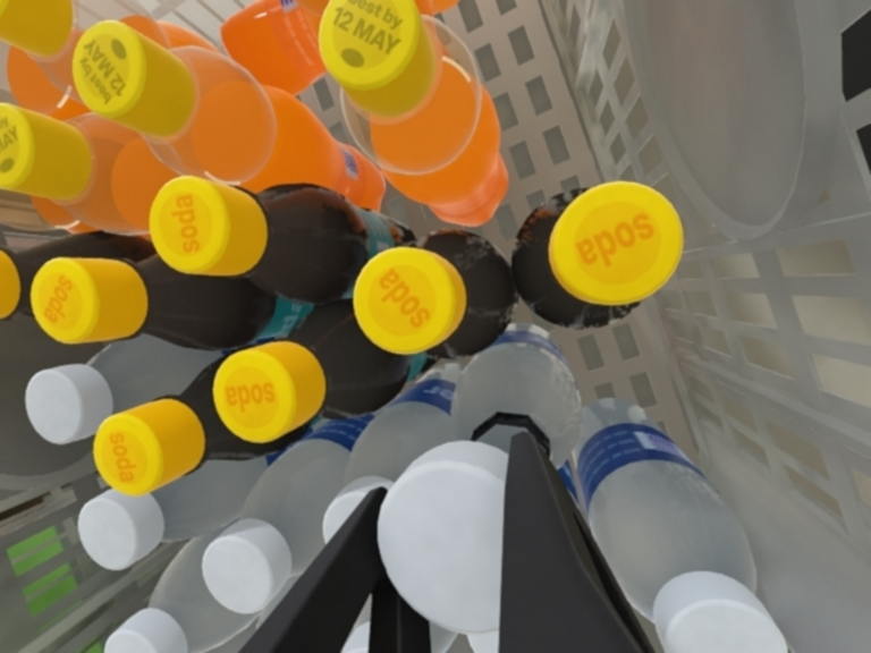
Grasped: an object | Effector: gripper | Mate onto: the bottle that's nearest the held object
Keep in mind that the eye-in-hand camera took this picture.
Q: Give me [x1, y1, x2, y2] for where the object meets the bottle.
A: [310, 310, 620, 620]
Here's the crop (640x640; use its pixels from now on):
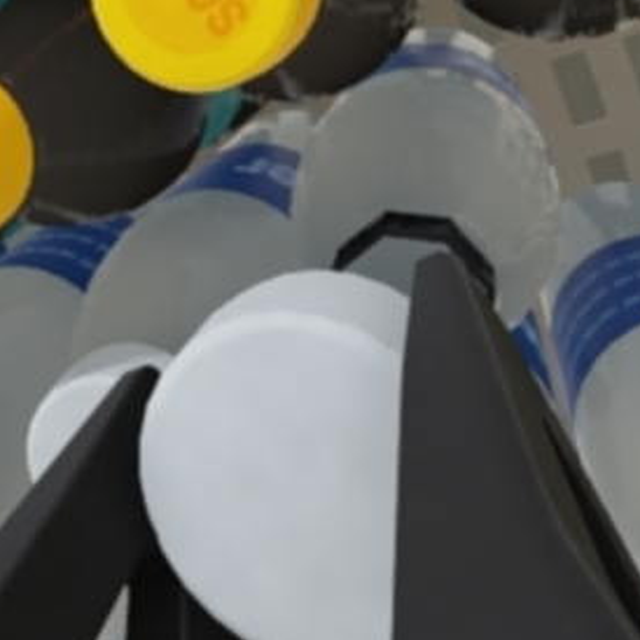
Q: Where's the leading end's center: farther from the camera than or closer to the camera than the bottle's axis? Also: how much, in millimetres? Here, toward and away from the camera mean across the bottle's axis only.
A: closer, 6.3 mm
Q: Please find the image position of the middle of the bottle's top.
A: (409, 308)
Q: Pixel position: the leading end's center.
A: (334, 426)
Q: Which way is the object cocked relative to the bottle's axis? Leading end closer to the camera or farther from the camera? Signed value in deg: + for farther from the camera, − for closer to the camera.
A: 3
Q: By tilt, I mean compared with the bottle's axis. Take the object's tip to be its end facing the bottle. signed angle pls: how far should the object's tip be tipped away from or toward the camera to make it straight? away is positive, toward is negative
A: -3°
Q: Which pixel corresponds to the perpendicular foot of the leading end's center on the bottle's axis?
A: (385, 504)
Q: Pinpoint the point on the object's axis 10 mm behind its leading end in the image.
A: (305, 483)
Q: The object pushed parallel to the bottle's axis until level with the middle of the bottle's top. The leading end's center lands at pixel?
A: (376, 258)
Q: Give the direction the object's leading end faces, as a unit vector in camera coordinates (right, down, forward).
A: [0.32, -0.04, 0.95]
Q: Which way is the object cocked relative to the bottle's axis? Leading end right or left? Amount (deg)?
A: right, 6°
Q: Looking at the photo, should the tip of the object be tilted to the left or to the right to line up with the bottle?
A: To the left.
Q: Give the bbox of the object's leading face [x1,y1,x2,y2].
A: [189, 268, 498, 584]
